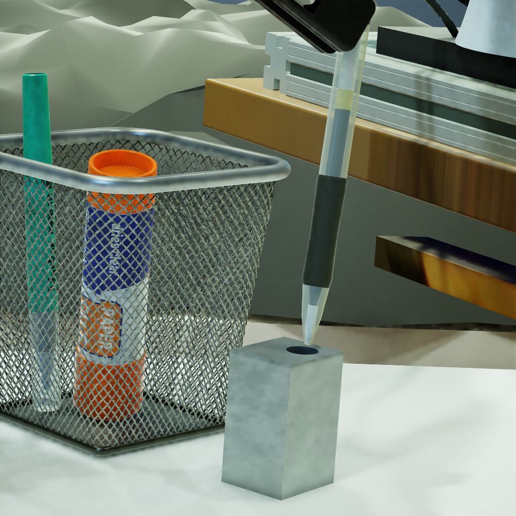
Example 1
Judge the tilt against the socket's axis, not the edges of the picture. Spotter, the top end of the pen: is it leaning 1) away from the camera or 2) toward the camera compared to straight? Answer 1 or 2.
1
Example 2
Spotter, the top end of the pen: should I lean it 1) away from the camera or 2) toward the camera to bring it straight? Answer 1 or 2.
2
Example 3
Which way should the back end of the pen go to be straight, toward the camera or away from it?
Toward the camera, by 9°.
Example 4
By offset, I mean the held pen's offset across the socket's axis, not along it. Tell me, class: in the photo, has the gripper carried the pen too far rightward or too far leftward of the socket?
It has carried it too far rightward.
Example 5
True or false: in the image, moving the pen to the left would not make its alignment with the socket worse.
True
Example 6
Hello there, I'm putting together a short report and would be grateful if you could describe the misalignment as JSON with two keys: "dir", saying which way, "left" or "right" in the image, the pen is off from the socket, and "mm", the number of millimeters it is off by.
{"dir": "right", "mm": 1.6}
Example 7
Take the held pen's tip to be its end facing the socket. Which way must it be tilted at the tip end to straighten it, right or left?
right
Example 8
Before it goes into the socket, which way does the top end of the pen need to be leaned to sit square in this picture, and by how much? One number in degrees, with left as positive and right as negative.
4°
